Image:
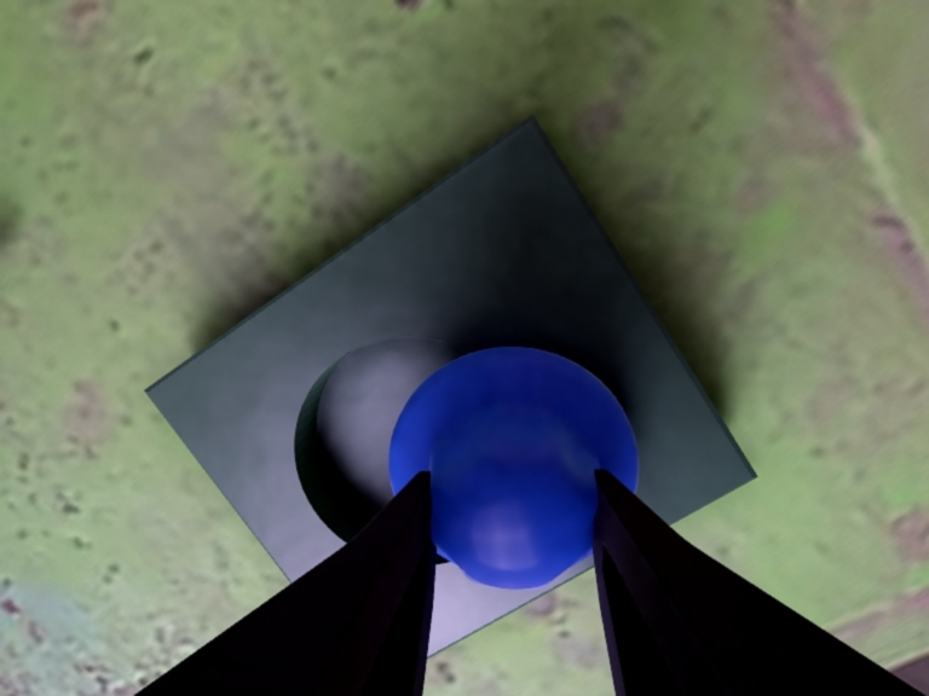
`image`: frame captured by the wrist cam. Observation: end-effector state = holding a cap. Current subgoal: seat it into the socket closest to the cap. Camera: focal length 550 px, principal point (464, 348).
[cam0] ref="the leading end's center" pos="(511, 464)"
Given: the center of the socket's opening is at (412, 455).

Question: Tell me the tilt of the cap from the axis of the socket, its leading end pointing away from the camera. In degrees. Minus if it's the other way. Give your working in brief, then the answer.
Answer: If it were straight, the cap would be seen about 22° from end-on
It's seen about 27° from end-on
Its back end leans 27 - 22 = 5° away from the camera, so its leading end points toward the camera
Final answer: -5

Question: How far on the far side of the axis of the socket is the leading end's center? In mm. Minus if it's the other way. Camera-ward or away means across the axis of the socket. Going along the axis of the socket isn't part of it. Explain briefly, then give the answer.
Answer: Leading end at (511, 464), socket at (412, 455)
Gap along the axis ≈ 8.4 mm
Pushed straight in, it lands at (510, 451)
Its miss has a component of 23.1 px toward the camera
Scale that way ≈ 3.84 px/mm
Offset = 23.1 / 3.84 = 6.0 mm
Final answer: -6.0

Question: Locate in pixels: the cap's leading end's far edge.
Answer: (488, 567)

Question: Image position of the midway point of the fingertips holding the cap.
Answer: (512, 494)

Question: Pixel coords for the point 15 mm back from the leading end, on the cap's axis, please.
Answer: (511, 498)

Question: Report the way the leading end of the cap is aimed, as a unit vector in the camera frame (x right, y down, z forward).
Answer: [0.08, -0.25, 0.96]

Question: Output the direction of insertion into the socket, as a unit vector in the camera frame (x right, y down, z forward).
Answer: [0.06, -0.18, 0.98]
